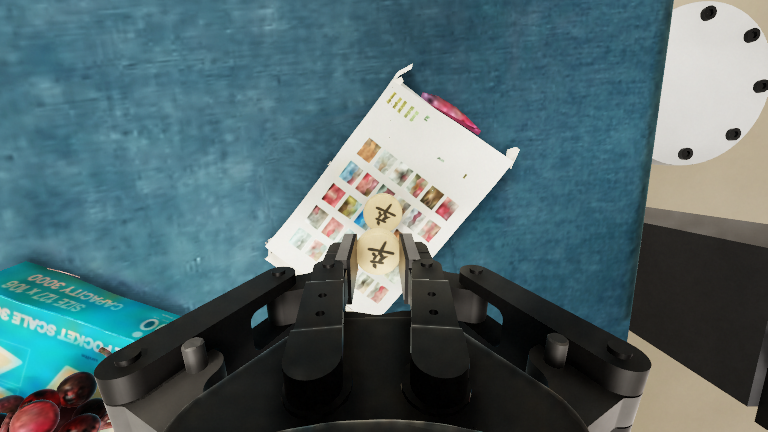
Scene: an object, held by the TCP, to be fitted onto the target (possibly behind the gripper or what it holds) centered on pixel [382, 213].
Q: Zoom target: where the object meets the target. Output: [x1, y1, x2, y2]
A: [350, 200, 490, 340]
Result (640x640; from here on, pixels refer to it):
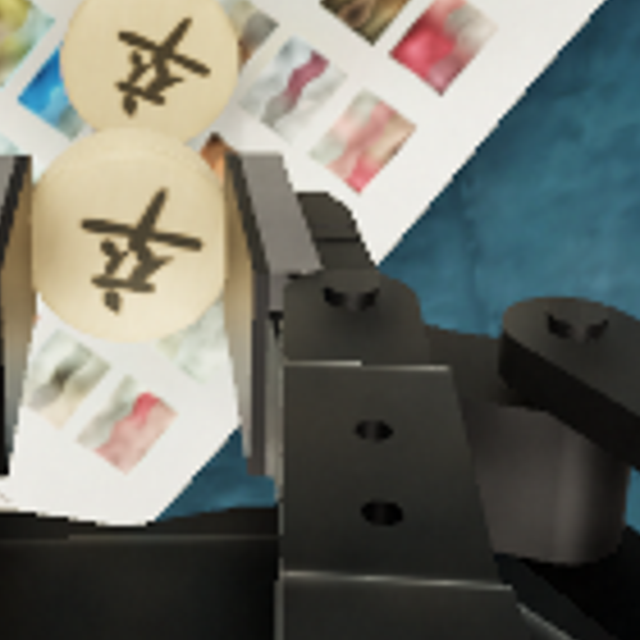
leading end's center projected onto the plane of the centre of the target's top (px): (129, 179)

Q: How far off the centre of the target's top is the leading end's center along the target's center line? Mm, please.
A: Can't tell exactly from nearly end-on: probably 17 to 37 mm. A side view would settle it.

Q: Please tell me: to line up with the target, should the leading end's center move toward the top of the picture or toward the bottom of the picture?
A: up

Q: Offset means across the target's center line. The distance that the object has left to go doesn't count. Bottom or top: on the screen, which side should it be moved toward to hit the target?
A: top
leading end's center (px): (128, 220)
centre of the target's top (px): (150, 63)
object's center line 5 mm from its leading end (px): (128, 235)
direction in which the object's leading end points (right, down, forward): [-0.02, -0.25, 0.97]

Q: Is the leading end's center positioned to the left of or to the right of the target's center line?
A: left

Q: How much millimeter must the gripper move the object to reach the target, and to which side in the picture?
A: 3.0 mm to the right
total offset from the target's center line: 17.0 mm
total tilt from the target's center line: 5°
